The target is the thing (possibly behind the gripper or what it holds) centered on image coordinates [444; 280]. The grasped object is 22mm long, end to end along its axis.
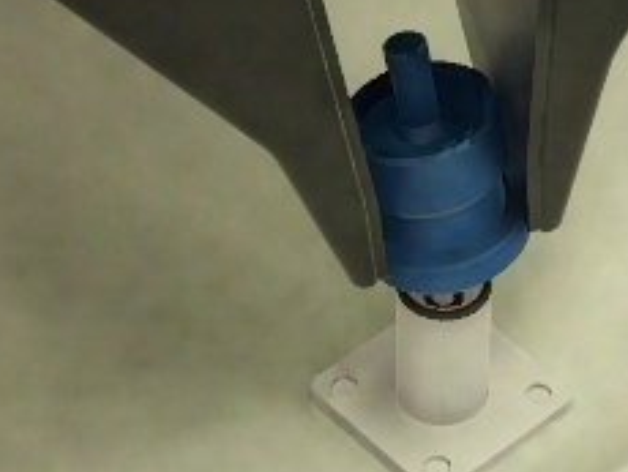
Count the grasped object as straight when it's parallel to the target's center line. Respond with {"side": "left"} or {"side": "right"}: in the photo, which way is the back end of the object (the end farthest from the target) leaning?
{"side": "left"}
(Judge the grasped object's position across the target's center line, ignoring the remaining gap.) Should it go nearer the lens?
Yes
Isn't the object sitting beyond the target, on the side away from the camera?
Yes
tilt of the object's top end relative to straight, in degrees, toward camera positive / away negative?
-5.9°
